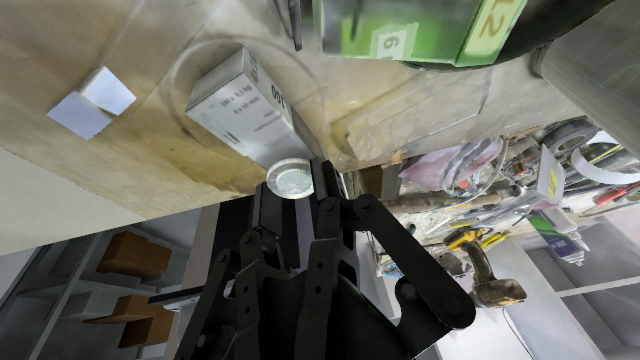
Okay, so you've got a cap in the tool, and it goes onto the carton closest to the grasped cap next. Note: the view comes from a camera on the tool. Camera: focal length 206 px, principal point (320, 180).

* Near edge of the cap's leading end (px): (292, 157)
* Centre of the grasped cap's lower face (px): (294, 177)
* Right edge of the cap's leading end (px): (320, 175)
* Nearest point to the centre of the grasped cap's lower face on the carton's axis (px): (294, 174)
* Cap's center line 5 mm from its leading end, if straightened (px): (294, 182)
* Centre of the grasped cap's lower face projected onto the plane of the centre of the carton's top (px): (293, 170)
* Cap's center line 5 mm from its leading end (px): (294, 182)

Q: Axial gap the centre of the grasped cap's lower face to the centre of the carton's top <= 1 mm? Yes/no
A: No

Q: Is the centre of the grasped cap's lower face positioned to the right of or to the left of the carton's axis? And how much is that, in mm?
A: 0.7 mm left
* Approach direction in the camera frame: [-0.15, -0.78, 0.61]
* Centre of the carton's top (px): (294, 166)

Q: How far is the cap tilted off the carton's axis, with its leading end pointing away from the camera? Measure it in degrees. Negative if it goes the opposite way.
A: 5
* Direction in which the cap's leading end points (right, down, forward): [-0.12, -0.73, 0.67]

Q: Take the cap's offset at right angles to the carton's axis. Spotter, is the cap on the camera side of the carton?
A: No

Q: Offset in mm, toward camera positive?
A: -3.9 mm
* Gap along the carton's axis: 7.2 mm
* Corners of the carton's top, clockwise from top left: (243, 154), (292, 126), (334, 176), (295, 194)
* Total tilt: 5 deg
